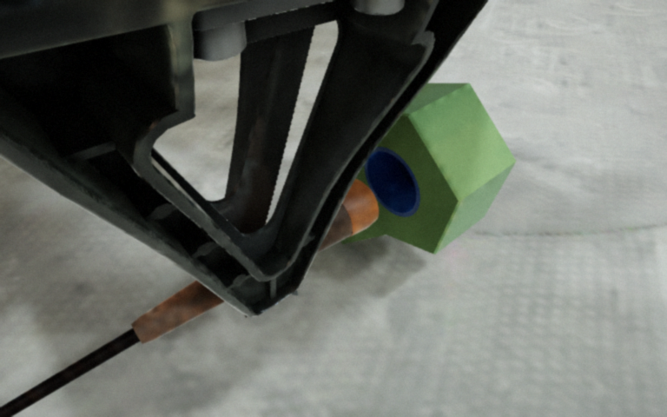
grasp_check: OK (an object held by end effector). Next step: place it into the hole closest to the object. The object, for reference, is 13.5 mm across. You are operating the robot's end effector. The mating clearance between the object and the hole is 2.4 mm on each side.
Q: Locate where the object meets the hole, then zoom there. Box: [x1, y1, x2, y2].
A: [300, 120, 430, 250]
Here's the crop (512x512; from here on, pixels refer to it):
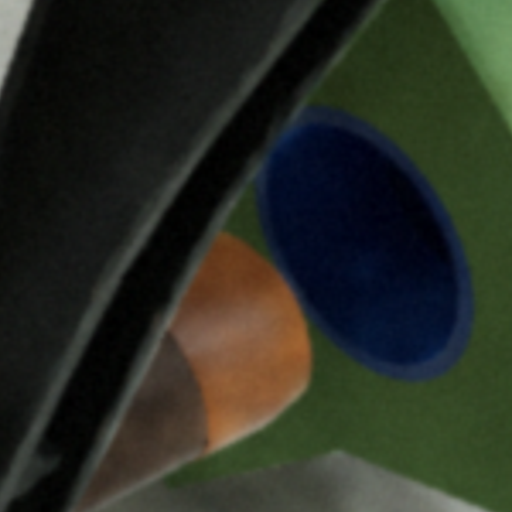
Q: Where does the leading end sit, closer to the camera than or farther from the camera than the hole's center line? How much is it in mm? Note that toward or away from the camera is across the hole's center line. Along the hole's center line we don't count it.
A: farther, 1.9 mm
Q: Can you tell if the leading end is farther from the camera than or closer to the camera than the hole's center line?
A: farther
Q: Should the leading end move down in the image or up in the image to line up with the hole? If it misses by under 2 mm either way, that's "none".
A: none
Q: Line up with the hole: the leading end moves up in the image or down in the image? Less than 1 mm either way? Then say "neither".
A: neither
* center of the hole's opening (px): x=357, y=246
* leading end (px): x=265, y=305
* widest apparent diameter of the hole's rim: 268 px
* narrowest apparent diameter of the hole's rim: 153 px
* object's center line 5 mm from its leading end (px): x=209, y=338
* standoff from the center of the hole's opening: 7.6 mm
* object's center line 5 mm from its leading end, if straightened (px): x=209, y=339
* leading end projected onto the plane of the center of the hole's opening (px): x=345, y=256
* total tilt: 1 deg
